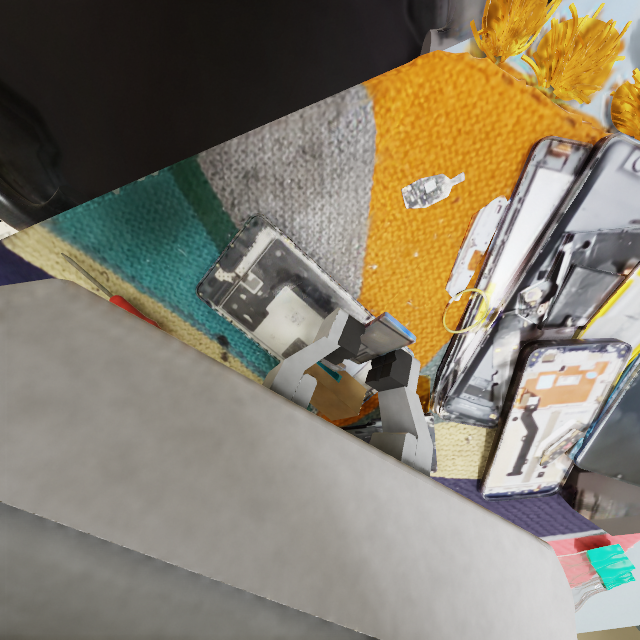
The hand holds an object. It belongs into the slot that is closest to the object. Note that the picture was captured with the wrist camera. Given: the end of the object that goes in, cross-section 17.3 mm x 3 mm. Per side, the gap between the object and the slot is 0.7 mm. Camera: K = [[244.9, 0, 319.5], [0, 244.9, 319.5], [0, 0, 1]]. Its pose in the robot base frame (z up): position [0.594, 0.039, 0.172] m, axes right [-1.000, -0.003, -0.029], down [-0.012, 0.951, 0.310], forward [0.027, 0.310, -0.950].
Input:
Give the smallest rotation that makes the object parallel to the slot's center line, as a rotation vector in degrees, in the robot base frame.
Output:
[4, -8, -4]

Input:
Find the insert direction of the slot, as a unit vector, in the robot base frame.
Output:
[0.58, 0.62, -0.54]

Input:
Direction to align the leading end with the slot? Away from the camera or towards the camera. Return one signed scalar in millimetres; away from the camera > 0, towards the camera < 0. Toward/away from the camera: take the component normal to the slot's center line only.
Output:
3.6

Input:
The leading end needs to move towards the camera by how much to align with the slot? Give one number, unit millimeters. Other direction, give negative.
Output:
-3.6

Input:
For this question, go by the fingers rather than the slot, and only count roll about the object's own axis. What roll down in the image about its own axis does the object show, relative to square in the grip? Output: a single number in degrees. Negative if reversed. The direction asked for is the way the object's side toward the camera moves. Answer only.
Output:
-1

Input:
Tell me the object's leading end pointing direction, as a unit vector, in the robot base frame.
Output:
[0.46, 0.61, -0.65]

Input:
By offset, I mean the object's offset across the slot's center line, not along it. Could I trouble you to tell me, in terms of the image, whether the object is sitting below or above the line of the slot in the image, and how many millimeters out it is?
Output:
Above, 3.0 mm

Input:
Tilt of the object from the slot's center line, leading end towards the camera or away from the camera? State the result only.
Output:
away

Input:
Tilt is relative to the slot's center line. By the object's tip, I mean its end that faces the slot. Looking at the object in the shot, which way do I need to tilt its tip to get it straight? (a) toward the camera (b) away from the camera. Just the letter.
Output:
a
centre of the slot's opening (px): x=327, y=368
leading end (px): x=326, y=364
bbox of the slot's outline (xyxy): [315, 357, 339, 380]
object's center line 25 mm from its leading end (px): x=347, y=354
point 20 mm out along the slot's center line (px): x=348, y=359
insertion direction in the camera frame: [-0.56, 0.41, 0.72]
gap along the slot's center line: 4.5 mm
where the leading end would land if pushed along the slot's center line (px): x=321, y=366
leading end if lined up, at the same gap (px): x=332, y=367
